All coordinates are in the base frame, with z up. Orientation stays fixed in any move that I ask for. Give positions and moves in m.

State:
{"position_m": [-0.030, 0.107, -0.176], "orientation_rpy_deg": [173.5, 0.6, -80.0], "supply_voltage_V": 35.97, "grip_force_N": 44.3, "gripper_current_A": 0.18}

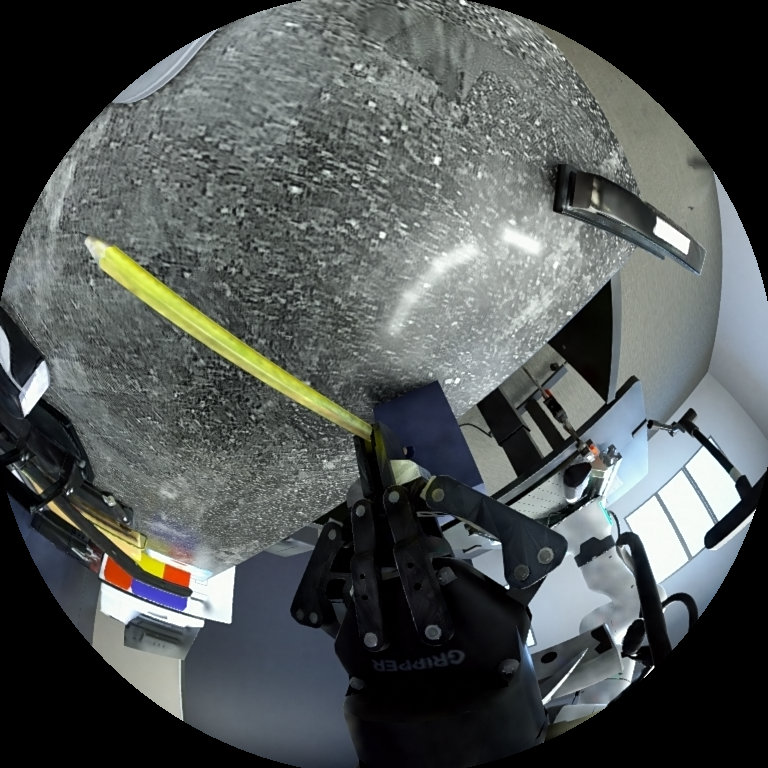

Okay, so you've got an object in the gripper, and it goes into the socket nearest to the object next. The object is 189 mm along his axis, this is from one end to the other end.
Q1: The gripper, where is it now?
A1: [-0.030, 0.107, -0.176]
